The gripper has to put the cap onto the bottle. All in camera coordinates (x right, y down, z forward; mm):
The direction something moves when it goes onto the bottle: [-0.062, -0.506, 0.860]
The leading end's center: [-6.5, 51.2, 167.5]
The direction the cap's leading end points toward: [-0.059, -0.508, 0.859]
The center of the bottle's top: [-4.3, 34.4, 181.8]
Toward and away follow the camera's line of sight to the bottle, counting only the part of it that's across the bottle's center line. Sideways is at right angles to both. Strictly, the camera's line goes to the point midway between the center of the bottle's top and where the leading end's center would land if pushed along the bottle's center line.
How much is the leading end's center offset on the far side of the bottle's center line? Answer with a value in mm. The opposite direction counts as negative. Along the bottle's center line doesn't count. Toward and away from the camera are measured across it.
+7.2
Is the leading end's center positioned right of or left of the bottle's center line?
Left
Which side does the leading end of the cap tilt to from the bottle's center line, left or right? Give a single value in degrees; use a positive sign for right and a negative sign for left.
0
